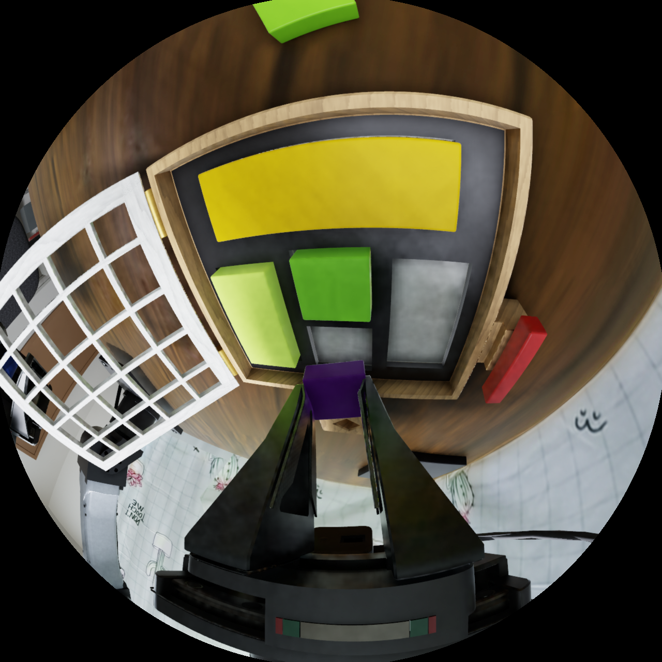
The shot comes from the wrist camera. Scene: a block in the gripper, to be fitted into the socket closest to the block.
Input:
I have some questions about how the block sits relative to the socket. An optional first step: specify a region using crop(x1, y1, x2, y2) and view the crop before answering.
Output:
crop(250, 260, 400, 410)
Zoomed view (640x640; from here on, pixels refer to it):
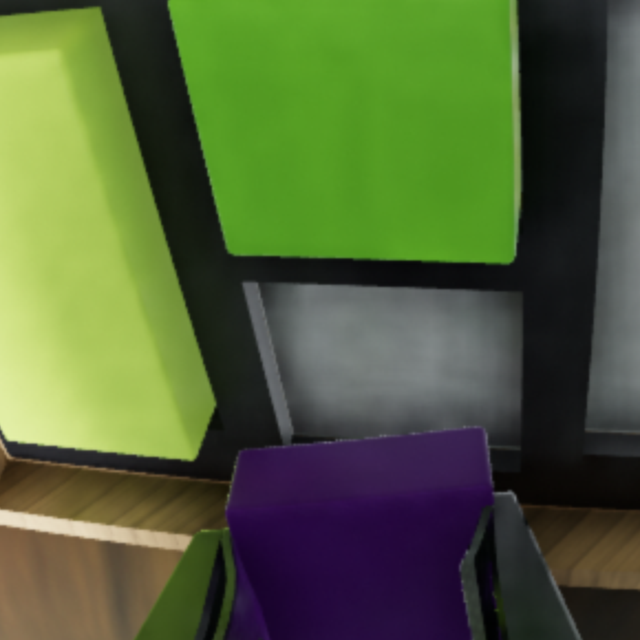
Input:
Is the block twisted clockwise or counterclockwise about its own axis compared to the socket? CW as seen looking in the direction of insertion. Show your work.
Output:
Across its leading end, its midline runs from (261, 539) to (493, 518)
Matched to the socket, that would run from (260, 534) to (494, 524)
So it's rolled about 4° counterclockwise
Answer: Counterclockwise
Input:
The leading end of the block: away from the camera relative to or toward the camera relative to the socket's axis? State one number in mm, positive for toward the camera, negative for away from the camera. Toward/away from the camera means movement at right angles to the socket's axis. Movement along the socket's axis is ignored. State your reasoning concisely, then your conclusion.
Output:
Leading end at (376, 530), socket at (391, 384)
Gap along the axis ≈ 11.4 mm
Pushed straight in, it lands at (392, 454)
Its miss has a component of 68.0 px away from the camera
Scale that way ≈ 5.38 px/mm
Offset = 68.0 / 5.38 = 12.6 mm
Answer: -12.6
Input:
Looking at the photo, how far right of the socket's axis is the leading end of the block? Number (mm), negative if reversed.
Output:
1.8
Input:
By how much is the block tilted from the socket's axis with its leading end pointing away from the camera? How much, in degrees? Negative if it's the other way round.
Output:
16
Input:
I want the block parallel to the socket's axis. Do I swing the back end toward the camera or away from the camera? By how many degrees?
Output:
Away, 16 degrees
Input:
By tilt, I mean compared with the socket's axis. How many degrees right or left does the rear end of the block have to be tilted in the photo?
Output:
6° left.
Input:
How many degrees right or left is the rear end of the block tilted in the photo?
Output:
6° right.
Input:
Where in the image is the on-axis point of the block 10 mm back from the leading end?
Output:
(374, 590)
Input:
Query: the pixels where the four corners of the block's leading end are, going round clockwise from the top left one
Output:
(237, 447), (485, 422), (500, 600), (283, 618)
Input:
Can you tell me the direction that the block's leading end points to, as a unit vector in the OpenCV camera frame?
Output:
[0.05, -0.47, 0.88]
